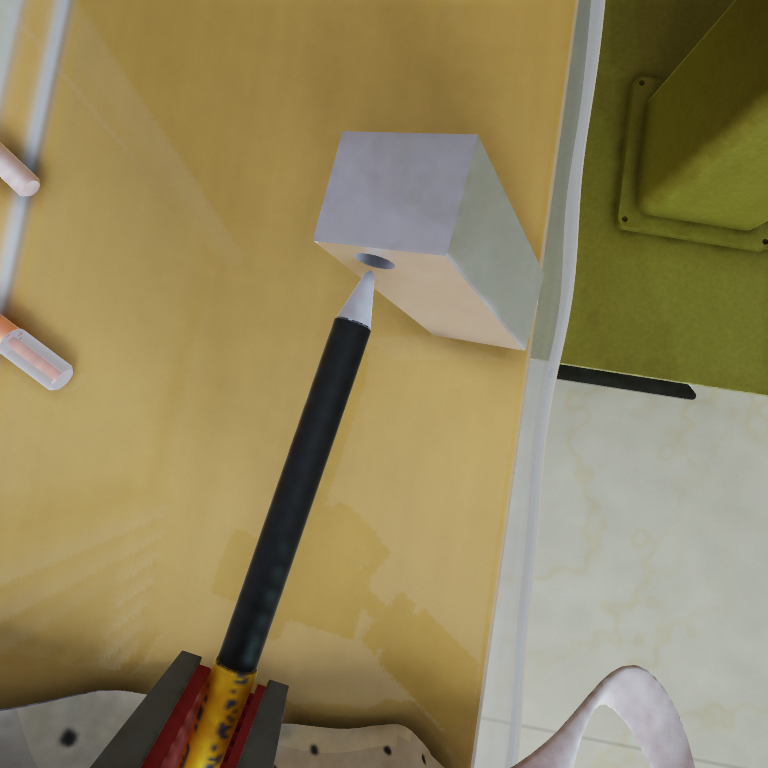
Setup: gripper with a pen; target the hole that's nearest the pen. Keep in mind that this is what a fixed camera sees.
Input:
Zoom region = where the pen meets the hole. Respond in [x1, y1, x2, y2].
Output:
[300, 240, 450, 390]
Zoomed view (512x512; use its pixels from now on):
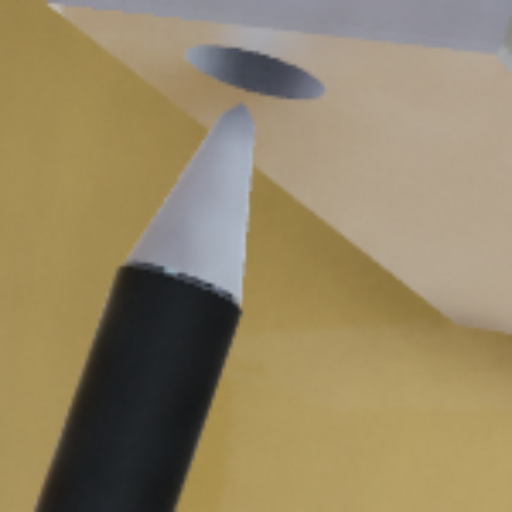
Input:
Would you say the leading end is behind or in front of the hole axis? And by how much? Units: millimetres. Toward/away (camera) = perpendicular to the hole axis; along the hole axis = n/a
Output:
behind, 3.2 mm
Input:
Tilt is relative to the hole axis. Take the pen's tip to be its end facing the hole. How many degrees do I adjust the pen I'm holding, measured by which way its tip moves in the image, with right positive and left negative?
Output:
-4°
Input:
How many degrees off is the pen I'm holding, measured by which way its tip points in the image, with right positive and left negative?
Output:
4°
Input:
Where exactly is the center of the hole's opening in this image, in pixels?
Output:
(255, 73)
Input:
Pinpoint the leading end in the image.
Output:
(242, 104)
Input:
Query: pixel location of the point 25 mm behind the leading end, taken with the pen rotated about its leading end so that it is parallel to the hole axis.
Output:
(150, 451)
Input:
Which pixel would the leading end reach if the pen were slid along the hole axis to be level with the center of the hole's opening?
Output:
(248, 84)
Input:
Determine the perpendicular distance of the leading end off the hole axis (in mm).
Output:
3.2 mm
